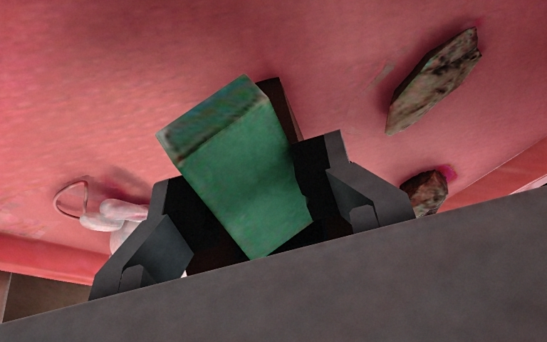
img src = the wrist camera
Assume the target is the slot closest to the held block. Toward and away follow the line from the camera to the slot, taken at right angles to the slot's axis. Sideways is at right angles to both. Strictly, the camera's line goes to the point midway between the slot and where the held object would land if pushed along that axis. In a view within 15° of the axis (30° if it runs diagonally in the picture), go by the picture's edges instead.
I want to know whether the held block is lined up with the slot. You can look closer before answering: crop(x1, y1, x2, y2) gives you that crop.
crop(160, 60, 370, 270)
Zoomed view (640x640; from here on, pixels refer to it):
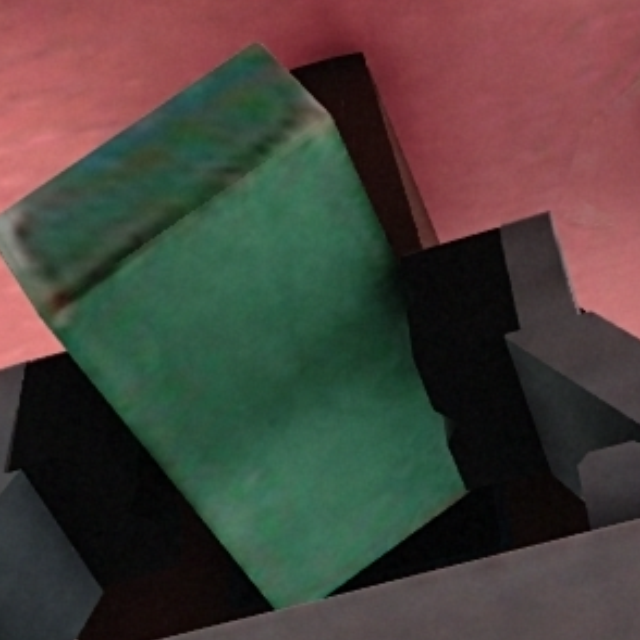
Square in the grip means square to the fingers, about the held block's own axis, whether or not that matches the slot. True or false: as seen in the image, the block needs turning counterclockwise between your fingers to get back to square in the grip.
False
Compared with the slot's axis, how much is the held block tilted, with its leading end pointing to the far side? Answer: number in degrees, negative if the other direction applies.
0
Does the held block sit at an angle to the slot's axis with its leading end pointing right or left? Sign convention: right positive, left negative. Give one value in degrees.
0
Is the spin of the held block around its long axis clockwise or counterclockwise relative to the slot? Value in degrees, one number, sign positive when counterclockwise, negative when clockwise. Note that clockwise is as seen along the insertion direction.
27
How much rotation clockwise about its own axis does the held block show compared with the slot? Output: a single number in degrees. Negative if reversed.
-27
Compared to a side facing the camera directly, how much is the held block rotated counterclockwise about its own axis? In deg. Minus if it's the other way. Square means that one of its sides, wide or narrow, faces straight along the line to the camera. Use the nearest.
5
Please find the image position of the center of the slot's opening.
[362, 515]
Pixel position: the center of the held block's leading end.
[362, 511]
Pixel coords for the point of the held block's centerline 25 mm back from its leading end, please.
[293, 399]
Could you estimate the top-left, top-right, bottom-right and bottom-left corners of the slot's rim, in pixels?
[234, 488], [482, 430], [501, 545], [240, 602]
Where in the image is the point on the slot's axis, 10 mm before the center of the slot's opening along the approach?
[337, 474]
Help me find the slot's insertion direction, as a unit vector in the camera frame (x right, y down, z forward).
[0.29, 0.55, 0.79]
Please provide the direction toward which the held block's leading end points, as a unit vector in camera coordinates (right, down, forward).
[0.29, 0.55, 0.79]
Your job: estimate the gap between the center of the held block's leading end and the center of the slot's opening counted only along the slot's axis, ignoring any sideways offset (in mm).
1.1
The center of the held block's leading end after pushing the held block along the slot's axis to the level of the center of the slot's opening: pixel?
[365, 515]
